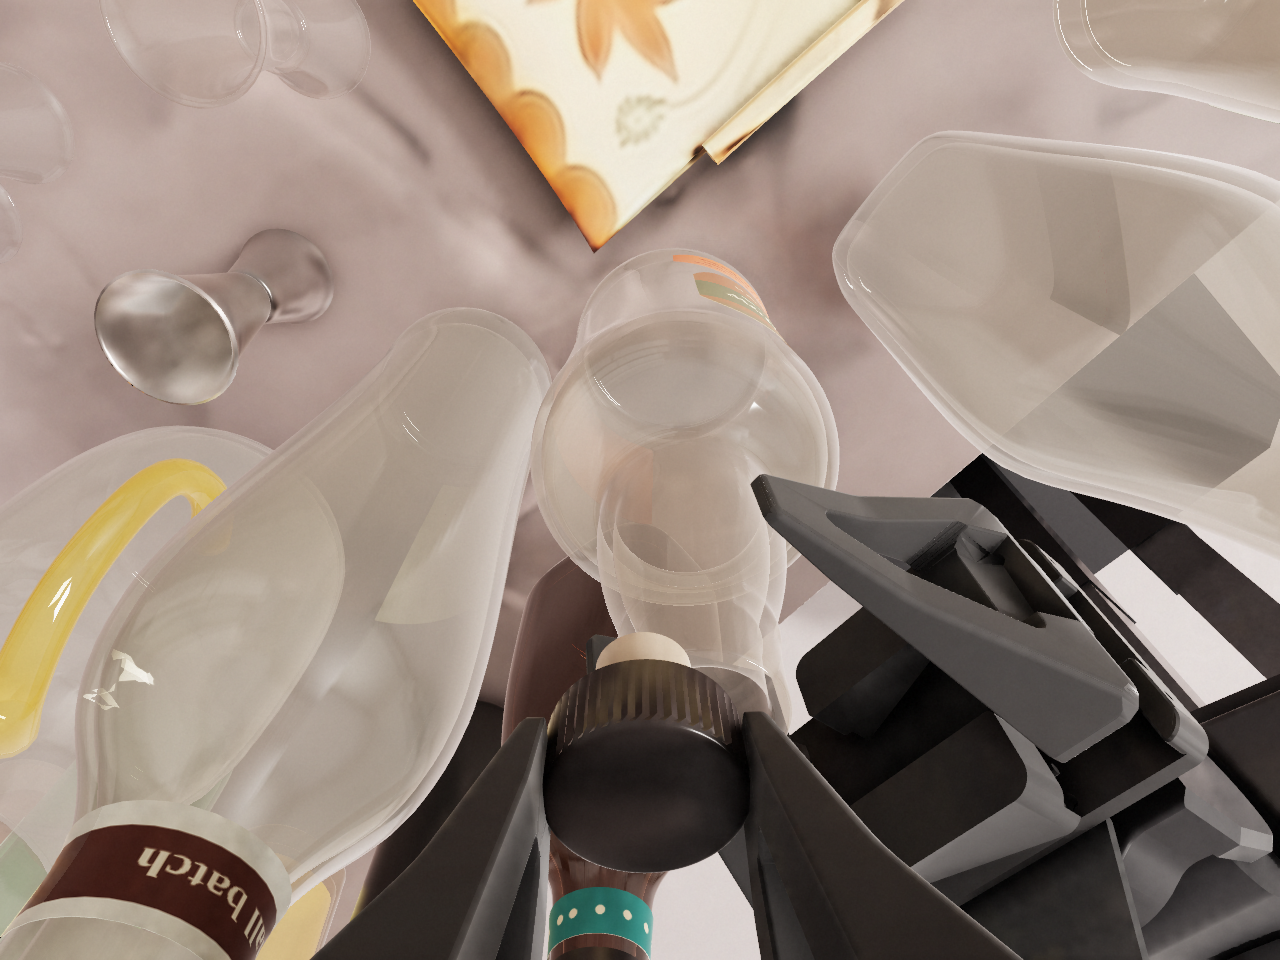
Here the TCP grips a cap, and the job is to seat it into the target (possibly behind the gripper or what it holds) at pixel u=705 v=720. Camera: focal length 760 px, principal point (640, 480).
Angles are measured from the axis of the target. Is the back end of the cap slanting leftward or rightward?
It slants rightward.

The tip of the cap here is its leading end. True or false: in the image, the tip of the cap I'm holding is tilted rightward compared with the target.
False

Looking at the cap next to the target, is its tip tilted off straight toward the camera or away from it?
Its tip is tilted off away from the camera.

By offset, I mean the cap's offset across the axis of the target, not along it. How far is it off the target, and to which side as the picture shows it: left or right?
10 mm to the left

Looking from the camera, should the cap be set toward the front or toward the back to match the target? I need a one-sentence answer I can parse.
It should be set toward the back.

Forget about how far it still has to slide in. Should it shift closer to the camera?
No
